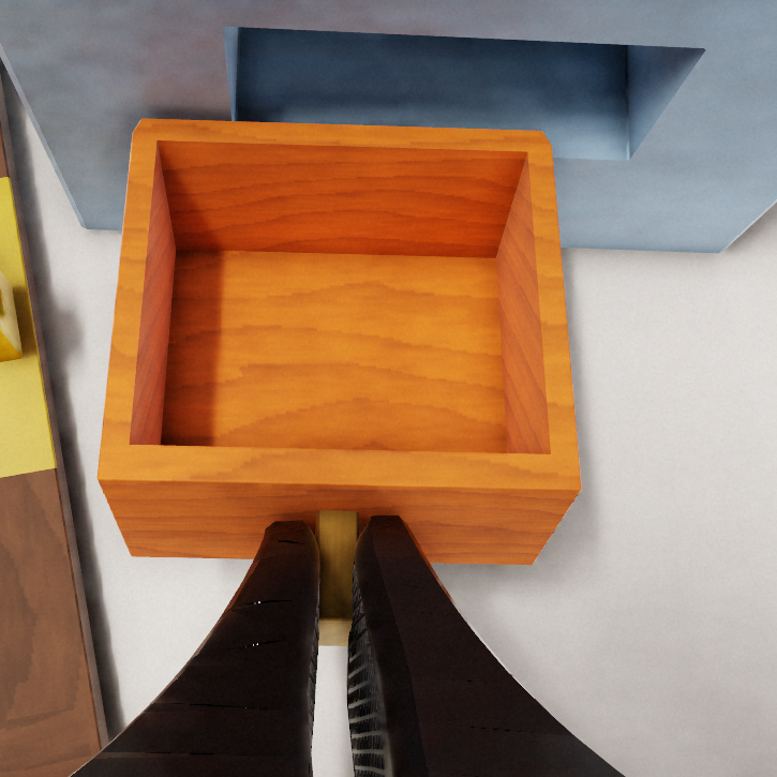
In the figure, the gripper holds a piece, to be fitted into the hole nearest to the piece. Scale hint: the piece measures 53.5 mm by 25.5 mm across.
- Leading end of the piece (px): (339, 185)
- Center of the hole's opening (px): (448, 100)
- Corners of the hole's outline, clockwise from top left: (222, 26), (706, 48), (628, 160), (234, 144)
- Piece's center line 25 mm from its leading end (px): (338, 339)
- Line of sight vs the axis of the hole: 60°
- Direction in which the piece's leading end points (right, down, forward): [0.01, -0.93, 0.37]
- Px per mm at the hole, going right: 8.0
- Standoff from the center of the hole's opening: 0.44 cm
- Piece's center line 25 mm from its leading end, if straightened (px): (335, 358)
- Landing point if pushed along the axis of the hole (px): (340, 155)
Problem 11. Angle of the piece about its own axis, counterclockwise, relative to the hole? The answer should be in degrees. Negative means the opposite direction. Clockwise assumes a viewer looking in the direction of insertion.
1
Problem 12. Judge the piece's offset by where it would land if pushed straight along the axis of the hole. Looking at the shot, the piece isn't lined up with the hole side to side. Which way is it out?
Left
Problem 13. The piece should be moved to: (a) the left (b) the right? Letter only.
b
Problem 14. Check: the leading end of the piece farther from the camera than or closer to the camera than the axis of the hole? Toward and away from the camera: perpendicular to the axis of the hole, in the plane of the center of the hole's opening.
Farther
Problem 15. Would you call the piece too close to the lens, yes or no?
No
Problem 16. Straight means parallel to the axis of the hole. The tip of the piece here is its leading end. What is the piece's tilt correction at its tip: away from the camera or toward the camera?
The tip needs 14° toward the camera.
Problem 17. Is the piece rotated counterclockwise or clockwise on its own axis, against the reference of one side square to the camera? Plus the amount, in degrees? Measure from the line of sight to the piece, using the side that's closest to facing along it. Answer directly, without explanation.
2° clockwise
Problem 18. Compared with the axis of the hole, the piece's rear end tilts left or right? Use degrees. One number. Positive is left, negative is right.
-1
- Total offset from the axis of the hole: 2.01 cm
